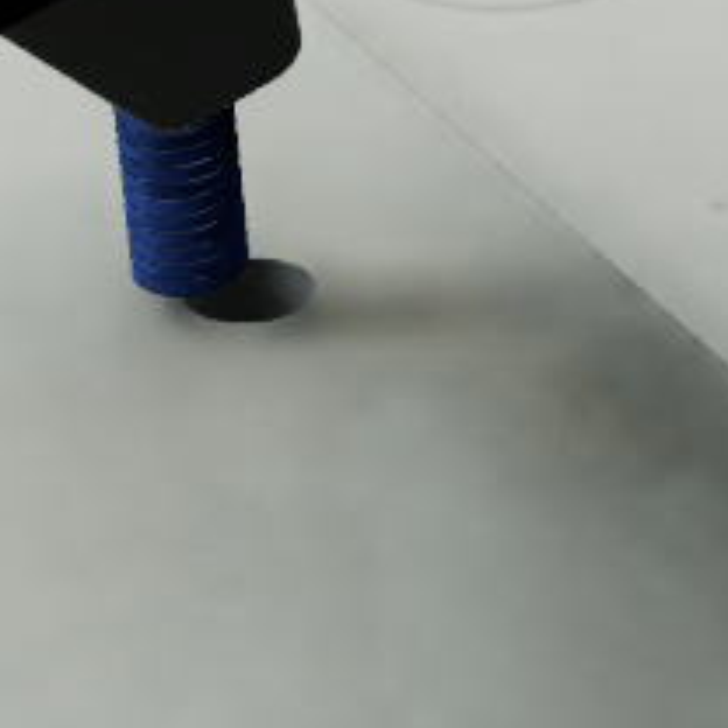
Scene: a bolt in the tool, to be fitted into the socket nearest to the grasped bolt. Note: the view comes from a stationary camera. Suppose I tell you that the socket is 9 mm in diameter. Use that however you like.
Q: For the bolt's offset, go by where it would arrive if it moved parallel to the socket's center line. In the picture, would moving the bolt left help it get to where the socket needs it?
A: No
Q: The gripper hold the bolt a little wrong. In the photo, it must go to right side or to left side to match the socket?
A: Right side
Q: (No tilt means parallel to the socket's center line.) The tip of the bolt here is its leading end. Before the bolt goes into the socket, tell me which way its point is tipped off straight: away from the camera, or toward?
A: Away
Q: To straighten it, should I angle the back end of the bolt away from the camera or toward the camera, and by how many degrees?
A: Away from the camera, 6 degrees
